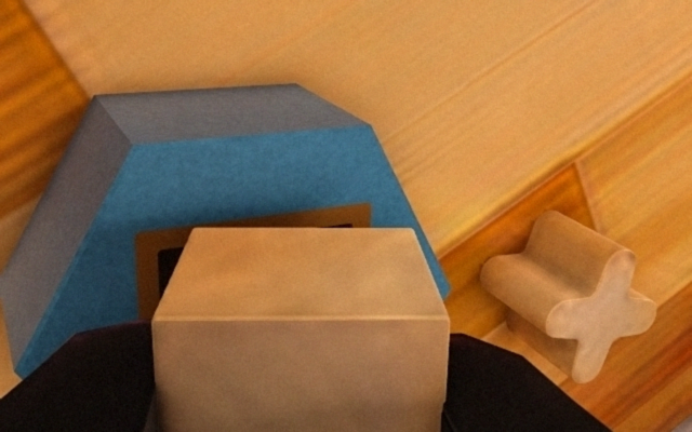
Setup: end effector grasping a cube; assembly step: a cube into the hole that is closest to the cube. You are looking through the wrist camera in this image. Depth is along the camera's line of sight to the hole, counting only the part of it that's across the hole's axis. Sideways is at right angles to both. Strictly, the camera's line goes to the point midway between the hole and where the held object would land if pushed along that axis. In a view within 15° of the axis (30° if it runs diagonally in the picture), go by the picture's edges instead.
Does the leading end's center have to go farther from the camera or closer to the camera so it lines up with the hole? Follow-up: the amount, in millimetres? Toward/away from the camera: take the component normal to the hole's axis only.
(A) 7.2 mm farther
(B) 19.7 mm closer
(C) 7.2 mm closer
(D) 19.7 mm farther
A
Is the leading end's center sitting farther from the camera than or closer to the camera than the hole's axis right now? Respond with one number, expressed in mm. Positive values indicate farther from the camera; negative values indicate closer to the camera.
-7.2
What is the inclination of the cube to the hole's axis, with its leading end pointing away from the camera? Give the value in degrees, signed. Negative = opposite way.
+18
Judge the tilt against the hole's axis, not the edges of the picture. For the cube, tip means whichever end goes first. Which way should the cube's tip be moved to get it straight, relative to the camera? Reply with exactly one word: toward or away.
toward
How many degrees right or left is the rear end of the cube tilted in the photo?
17° left.
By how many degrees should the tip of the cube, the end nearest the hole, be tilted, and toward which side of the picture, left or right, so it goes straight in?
17° to the left
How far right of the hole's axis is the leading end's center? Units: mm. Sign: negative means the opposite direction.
+5.0
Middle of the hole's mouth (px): (259, 326)
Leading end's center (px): (303, 327)
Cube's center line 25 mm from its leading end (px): (302, 425)
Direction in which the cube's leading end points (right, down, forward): [-0.04, -0.29, 0.96]
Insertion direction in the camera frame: [-0.43, -0.35, 0.83]
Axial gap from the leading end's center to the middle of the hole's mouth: 16.8 mm
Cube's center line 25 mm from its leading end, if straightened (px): (390, 431)
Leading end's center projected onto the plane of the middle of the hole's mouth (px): (261, 277)
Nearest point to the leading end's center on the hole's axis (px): (300, 381)
